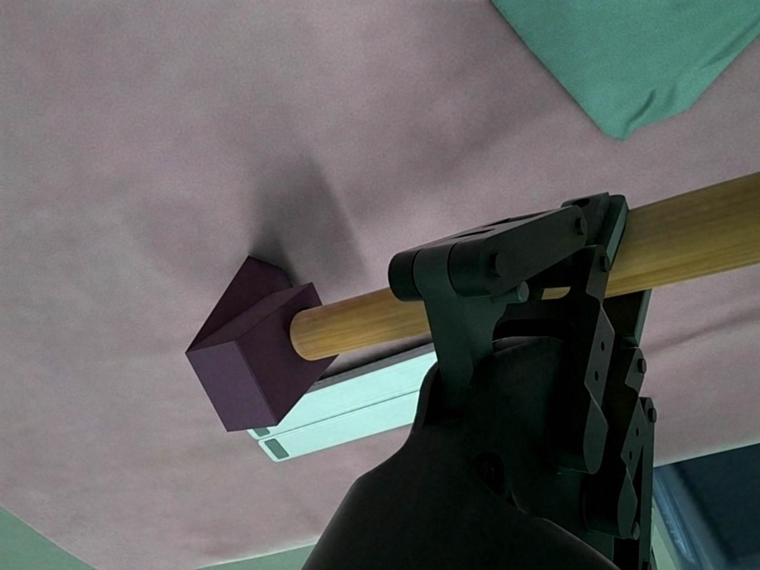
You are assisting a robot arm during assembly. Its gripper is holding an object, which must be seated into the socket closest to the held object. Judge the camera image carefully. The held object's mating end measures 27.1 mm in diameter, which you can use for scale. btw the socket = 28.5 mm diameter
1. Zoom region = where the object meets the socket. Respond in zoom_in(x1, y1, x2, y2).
zoom_in(220, 240, 450, 470)
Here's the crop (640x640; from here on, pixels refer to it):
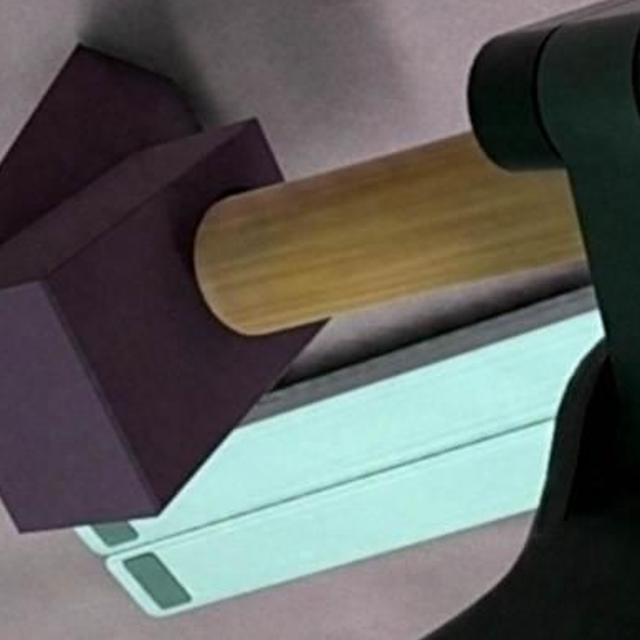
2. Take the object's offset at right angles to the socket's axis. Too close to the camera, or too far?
Too close.
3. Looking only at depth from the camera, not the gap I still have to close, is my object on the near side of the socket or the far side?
It's on the near side.
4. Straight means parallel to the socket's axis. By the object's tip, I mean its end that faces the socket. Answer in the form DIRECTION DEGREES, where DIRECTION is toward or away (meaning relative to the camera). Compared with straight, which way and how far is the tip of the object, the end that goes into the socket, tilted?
away 3
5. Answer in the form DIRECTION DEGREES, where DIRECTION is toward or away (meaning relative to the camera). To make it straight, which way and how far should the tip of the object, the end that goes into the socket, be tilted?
toward 3
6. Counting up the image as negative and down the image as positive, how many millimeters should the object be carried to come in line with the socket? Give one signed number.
-2 mm
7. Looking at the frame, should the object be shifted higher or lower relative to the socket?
Higher
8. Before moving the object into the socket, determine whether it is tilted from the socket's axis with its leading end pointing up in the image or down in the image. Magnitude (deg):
1° down
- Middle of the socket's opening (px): (249, 253)
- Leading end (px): (239, 267)
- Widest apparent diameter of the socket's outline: 138 px
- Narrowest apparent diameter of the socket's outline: 84 px
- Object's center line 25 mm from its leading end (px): (340, 240)
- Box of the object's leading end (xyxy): [190, 200, 284, 335]
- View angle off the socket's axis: 53°
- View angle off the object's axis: 49°
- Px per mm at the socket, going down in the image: 4.9
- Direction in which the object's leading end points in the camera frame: [-0.83, 0.25, 0.50]
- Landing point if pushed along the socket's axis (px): (209, 273)
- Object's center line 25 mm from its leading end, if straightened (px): (345, 242)
